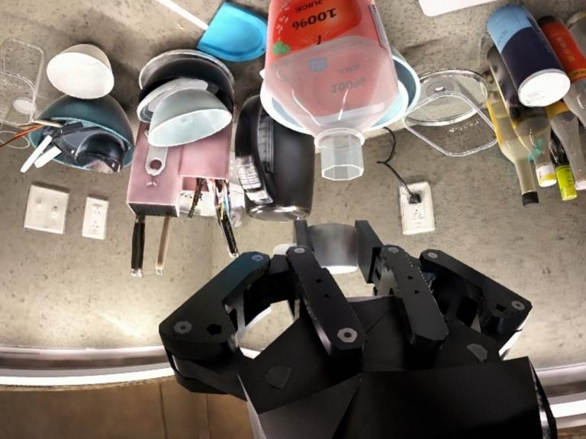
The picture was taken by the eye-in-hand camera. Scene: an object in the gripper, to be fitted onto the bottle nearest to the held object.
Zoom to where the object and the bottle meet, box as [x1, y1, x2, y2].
[240, 110, 430, 300]
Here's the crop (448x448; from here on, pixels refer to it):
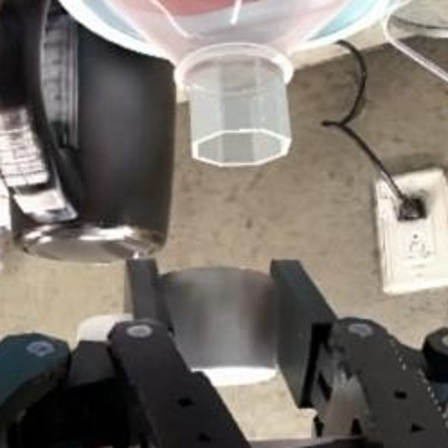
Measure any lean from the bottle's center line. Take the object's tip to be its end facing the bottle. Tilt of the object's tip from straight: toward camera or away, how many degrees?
Away, 5°
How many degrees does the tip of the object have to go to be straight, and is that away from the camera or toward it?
5°, toward the camera
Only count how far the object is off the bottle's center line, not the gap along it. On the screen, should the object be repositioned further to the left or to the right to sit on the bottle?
It should be repositioned further to the right.
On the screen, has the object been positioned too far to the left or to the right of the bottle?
It has been positioned too far to the left.
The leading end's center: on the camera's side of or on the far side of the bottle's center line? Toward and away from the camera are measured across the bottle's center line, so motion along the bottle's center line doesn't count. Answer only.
Far side
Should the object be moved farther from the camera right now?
No
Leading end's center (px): (209, 284)
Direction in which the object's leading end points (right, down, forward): [0.00, -0.95, 0.31]
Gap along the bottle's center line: 34.8 mm
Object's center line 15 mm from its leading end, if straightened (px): (211, 344)
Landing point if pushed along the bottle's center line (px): (204, 154)
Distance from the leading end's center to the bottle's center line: 9.8 mm
